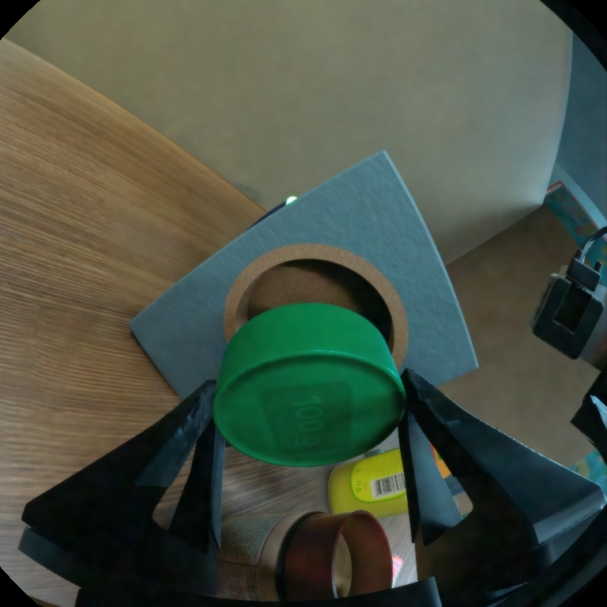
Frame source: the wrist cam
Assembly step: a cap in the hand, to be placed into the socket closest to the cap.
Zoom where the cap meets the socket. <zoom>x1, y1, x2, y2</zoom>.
<zoom>170, 220, 470, 520</zoom>
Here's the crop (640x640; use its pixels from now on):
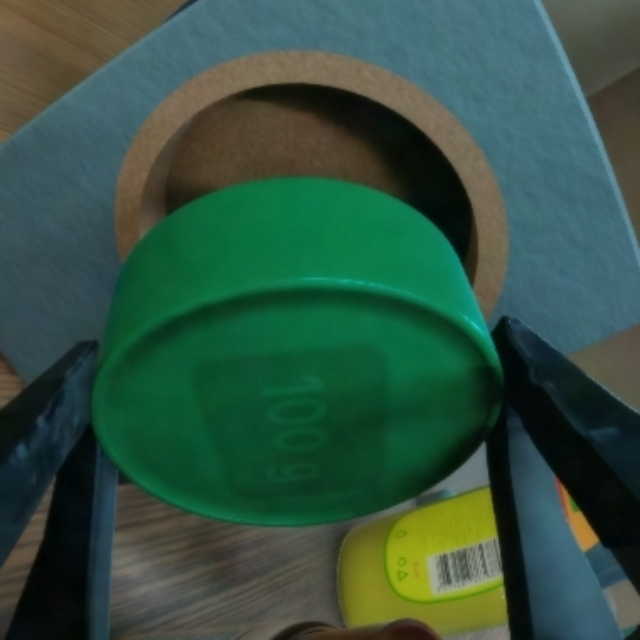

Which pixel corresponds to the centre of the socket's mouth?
(301, 256)

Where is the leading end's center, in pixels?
(291, 332)

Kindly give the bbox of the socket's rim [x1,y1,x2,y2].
[139, 82, 477, 388]

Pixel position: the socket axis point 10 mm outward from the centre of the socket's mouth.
(291, 282)

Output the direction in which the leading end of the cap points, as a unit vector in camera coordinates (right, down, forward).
[-0.05, -0.50, 0.86]

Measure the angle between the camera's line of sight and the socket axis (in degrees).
30.4°

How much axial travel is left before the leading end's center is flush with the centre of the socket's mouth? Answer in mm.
11.8 mm

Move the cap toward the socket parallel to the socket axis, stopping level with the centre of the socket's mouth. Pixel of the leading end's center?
(302, 299)

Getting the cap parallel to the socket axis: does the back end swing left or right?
Left

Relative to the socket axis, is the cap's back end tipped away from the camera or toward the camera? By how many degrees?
Away, 4.9°

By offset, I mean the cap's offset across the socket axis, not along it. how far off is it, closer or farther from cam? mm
farther, 9.4 mm
